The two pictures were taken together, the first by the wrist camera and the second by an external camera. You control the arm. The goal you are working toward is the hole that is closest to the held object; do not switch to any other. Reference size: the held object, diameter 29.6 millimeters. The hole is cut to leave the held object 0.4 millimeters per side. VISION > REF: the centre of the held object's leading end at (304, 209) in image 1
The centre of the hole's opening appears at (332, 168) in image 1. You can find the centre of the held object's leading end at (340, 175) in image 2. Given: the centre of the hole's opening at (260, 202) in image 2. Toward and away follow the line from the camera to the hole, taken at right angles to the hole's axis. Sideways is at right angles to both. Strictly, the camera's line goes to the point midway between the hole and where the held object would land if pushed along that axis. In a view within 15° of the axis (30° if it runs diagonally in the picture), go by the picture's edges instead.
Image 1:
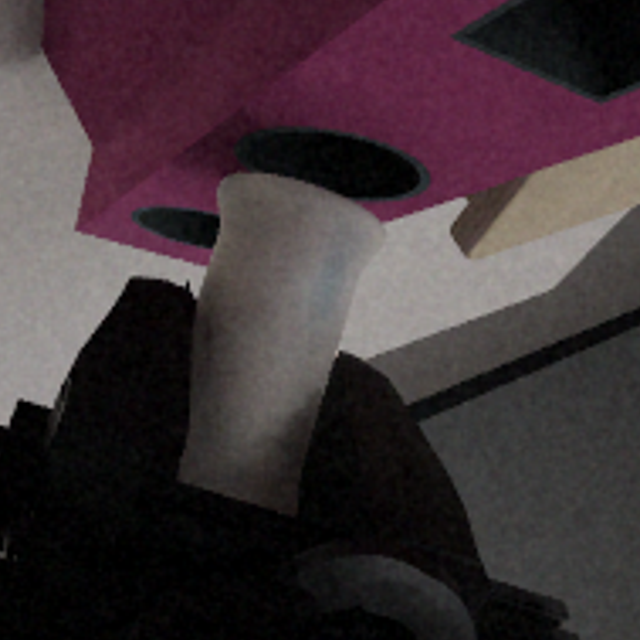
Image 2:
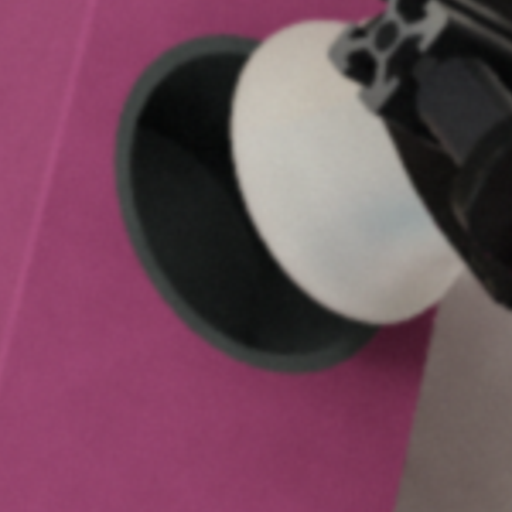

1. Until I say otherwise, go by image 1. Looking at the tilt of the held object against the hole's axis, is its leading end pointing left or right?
Right
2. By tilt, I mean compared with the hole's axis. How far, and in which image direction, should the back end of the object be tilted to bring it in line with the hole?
7° to the right
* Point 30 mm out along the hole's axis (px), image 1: (303, 339)
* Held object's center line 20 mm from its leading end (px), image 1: (268, 320)
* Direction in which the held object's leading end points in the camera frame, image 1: [0.29, -0.94, 0.19]
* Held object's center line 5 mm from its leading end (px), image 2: (379, 159)
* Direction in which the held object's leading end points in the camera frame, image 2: [-0.61, 0.29, 0.74]
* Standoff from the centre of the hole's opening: 8.0 mm
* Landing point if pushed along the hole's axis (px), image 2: (289, 203)
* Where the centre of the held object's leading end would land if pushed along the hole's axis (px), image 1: (311, 165)
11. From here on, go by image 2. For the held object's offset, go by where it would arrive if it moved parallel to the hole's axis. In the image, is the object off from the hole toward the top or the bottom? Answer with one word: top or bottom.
bottom
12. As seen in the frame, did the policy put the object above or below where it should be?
Below
